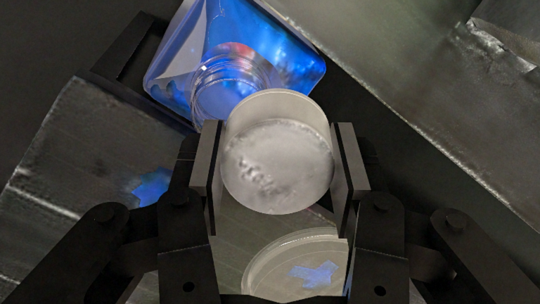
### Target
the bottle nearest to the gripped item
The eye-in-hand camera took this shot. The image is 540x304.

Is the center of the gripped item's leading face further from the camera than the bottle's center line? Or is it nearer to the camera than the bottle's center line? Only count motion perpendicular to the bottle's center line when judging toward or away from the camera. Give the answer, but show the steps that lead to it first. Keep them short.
Leading end at (277, 137), bottle at (231, 115)
Gap along the axis ≈ 17.7 mm
Pushed straight on, it lands at (272, 117)
Its miss has a component of 7.3 px further from the camera
Scale that way ≈ 2.16 px/mm
Offset = 7.3 / 2.16 = 3.4 mm
=> further
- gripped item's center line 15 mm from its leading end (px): (277, 158)
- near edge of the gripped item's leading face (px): (271, 87)
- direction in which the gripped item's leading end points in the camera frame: [0.01, -0.52, 0.86]
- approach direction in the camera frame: [-0.10, -0.51, 0.86]
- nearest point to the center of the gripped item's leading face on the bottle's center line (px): (231, 135)
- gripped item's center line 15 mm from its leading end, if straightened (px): (281, 157)
